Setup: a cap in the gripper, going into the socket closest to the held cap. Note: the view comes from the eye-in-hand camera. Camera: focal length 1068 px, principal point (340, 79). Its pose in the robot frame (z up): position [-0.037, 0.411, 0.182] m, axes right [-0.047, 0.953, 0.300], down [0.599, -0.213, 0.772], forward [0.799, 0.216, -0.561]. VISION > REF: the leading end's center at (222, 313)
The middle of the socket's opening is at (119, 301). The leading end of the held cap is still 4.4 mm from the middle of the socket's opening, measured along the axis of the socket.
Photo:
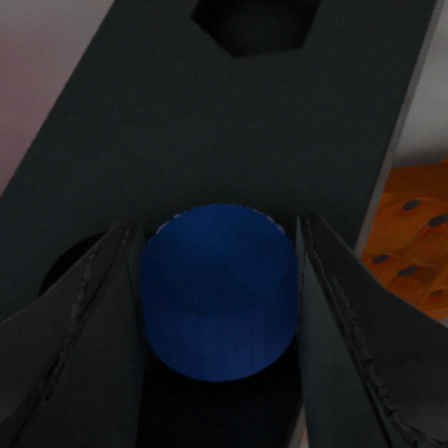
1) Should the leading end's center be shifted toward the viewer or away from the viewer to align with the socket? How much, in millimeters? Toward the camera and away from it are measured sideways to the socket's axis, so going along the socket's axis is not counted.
away, 7.4 mm
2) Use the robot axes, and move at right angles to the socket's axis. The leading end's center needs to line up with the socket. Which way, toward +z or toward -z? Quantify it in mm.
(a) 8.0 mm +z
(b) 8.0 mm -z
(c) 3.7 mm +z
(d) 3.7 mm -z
b
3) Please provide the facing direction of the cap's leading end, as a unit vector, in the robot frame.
[0.98, -0.04, 0.18]
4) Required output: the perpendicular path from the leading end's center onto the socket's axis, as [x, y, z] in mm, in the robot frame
[0.0, -13.4, -8.0]
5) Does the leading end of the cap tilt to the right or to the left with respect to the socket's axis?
left
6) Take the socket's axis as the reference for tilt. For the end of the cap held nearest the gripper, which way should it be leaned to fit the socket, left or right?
left
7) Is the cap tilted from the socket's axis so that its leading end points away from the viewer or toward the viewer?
toward
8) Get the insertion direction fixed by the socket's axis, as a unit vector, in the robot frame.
[1.00, 0.00, 0.00]
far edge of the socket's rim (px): (108, 230)
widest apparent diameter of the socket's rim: 170 px
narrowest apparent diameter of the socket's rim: 148 px
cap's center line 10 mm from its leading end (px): (218, 269)
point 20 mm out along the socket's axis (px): (101, 234)
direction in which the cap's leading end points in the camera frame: [-0.03, 0.74, 0.67]
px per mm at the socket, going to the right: 7.1
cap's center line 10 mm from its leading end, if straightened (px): (219, 281)
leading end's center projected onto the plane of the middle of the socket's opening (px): (223, 326)
